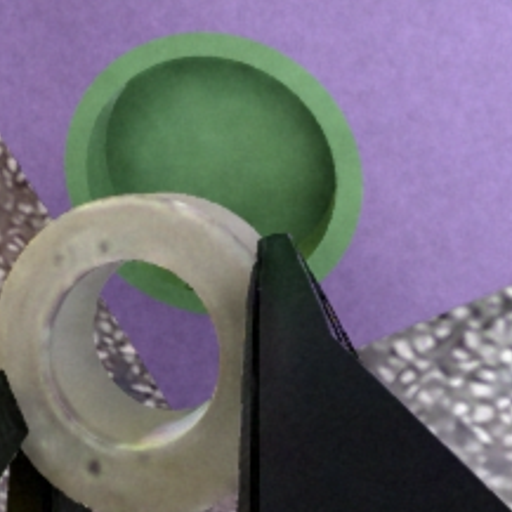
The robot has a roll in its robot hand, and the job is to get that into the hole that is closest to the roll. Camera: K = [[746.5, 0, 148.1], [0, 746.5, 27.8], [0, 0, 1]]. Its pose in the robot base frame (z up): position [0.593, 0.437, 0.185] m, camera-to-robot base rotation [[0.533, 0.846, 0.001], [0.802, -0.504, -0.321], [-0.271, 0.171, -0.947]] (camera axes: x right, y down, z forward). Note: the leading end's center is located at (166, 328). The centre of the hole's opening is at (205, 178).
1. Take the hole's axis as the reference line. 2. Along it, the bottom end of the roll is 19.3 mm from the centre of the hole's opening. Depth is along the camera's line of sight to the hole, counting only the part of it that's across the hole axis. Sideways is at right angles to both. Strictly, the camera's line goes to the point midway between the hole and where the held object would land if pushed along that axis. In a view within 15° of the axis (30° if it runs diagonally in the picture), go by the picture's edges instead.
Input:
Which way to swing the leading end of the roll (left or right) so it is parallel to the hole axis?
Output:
left
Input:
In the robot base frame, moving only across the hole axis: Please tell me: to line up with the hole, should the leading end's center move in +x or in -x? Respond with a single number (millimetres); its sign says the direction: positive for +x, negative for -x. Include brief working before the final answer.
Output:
Move right ≈ -5.1 mm, along [0.84, 0.54, 0.00]
Move away from the camera ≈ -17.1 mm, along [0.54, -0.84, 0.00]
x: -5.1 × 0.84 + -17.1 × 0.54 = -13.5 mm
Answer: -13.5
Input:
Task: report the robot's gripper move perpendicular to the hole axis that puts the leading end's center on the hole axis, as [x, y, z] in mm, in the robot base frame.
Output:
[-13.6, 11.6, 0.0]
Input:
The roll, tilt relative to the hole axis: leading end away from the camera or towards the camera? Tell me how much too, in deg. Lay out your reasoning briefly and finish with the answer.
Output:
Leading end at (166, 328)
10 mm back along its center line: (147, 341)
If it were straight, that would be at (149, 366)
The difference has a component of 18.0 px towards the camera
At about 5.93 px/mm, that's 18.0 / 5.93 = 3.0 mm
Its tail end leans asin(3.0 / 10) = 17° that way, so its leading end points away from the camera
Answer: 17° away
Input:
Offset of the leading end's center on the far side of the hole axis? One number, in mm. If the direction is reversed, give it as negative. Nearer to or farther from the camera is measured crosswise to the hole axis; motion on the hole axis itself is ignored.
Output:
17.1
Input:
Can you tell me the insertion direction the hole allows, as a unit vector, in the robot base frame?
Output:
[0.00, 0.00, -1.00]
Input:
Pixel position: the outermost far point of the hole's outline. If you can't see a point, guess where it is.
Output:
(156, 278)
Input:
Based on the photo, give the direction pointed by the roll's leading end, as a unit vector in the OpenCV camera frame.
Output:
[0.30, 0.19, 0.94]
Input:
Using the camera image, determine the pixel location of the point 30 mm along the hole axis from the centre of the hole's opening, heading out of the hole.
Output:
(162, 256)
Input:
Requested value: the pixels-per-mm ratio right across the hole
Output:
5.7
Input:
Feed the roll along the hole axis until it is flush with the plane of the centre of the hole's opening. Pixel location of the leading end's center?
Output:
(192, 269)
